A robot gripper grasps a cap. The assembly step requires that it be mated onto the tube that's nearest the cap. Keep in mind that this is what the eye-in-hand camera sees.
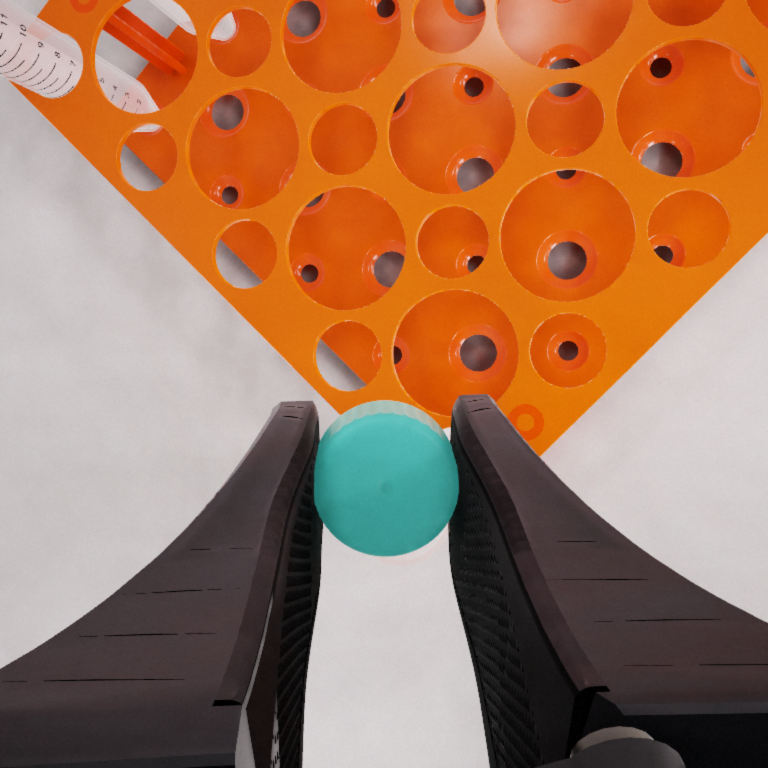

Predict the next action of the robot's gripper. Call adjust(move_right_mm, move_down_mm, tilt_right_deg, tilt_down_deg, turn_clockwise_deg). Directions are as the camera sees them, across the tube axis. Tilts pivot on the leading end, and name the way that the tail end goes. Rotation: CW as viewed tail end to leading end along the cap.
adjust(0.8, 7.6, -14, -4, 0)
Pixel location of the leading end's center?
(384, 470)
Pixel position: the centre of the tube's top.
(398, 512)
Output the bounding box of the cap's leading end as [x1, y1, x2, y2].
[313, 400, 455, 539]
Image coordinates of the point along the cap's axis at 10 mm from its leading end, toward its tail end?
(386, 486)
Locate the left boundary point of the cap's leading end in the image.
(313, 471)
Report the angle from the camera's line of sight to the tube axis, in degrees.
17.0°
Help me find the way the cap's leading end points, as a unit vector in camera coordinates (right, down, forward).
[-0.02, -0.11, 0.99]
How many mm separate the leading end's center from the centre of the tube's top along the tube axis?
6 mm
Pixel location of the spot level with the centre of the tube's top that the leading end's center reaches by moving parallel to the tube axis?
(393, 464)
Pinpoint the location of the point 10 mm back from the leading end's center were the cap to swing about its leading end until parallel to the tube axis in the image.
(367, 481)
